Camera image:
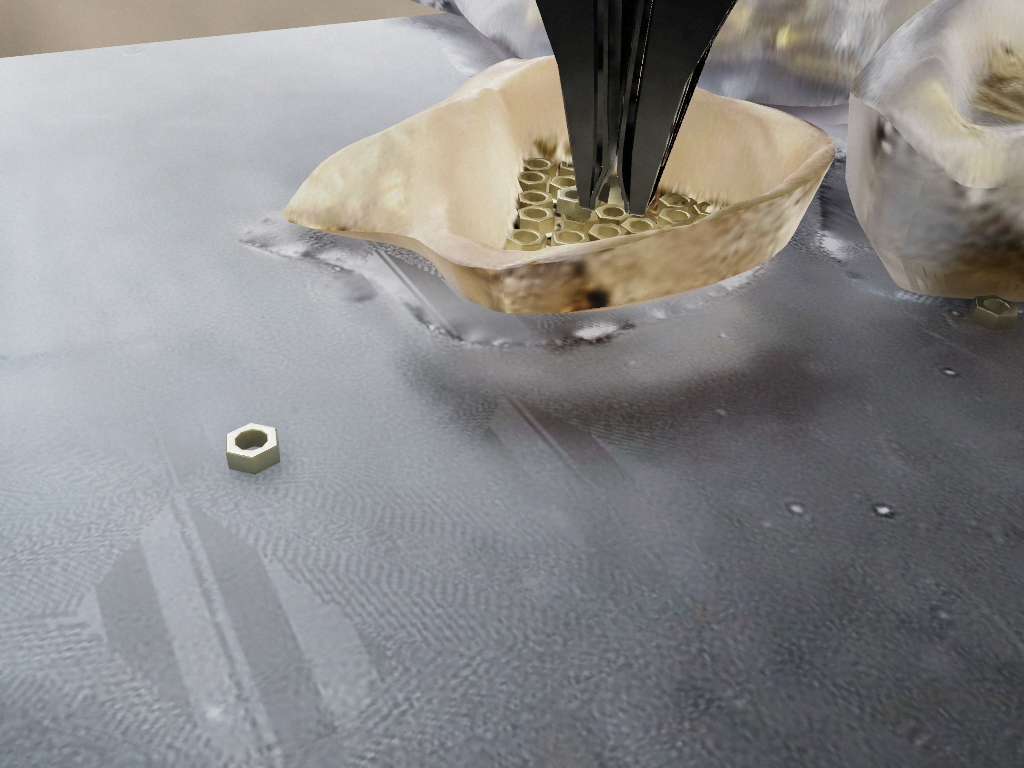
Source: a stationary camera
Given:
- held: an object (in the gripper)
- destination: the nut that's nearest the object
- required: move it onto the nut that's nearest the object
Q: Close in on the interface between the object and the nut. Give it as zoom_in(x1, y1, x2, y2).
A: zoom_in(540, 150, 650, 260)
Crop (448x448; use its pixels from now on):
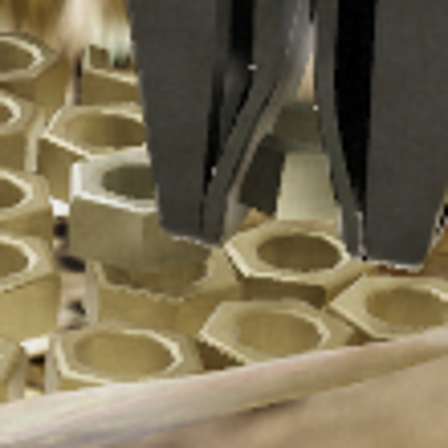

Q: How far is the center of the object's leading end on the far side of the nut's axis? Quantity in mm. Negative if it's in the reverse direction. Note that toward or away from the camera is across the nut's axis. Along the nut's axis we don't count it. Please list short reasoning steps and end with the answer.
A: Bottom at (294, 193), nut at (277, 330)
Gap along the axis ≈ 8.2 mm
Pushed straight on, it lands at (278, 333)
Its miss has a component of 2.6 px to the near side
Scale that way ≈ 8.26 px/mm
Offset = 2.6 / 8.26 = 0.3 mm
Answer: -0.3

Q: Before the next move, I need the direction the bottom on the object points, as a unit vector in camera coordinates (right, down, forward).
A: [-0.09, 0.83, 0.55]

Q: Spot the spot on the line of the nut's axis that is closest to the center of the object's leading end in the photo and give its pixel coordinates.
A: (293, 190)

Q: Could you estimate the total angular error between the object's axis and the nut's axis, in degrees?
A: 4 degrees

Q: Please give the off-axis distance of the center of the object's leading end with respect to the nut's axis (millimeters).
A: 0.3 mm
